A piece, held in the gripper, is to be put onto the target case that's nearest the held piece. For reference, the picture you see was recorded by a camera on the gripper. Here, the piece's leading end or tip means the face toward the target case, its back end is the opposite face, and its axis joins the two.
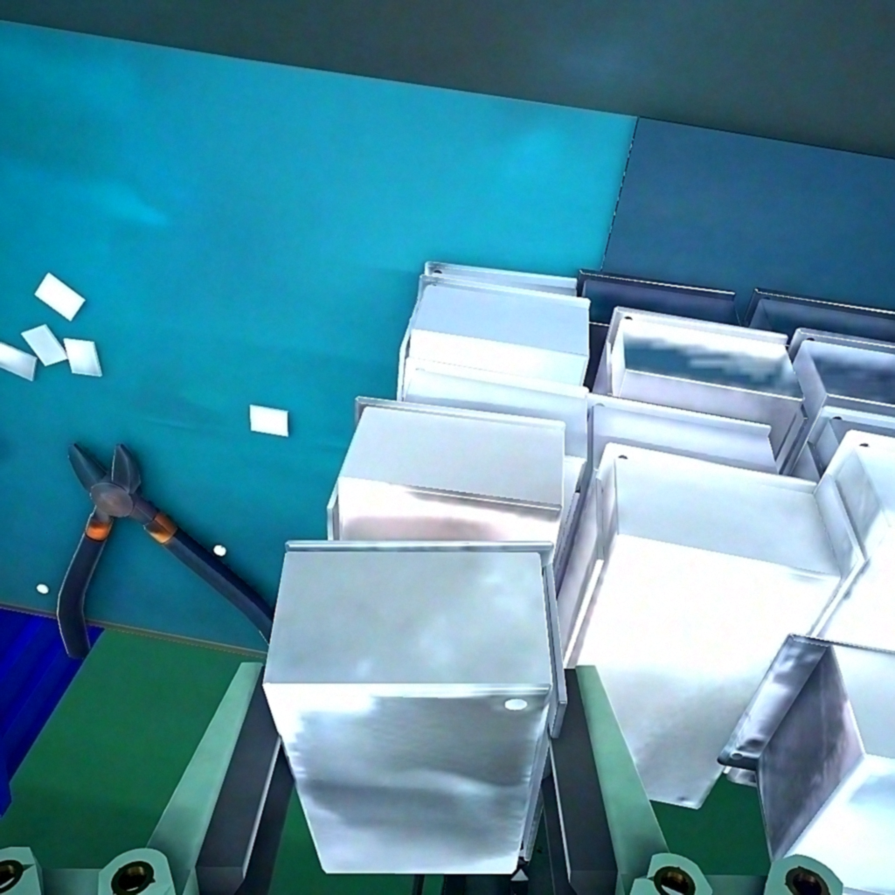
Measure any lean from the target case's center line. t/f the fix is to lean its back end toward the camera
true
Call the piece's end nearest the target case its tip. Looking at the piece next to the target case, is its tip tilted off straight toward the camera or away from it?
Its tip is tilted off toward the camera.
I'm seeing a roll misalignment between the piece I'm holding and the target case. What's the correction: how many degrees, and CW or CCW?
2.4° CW
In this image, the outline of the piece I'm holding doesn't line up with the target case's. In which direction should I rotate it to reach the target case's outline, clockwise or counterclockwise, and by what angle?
Clockwise, 2.4°.
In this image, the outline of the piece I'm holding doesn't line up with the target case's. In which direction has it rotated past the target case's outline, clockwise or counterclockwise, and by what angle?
Counterclockwise, 2.4°.
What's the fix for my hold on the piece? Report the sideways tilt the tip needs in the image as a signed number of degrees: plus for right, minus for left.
9.1°
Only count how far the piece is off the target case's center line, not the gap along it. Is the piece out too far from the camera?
No
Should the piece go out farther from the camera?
Yes
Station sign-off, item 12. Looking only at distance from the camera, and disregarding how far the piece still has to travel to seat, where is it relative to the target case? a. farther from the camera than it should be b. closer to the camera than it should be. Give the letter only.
b
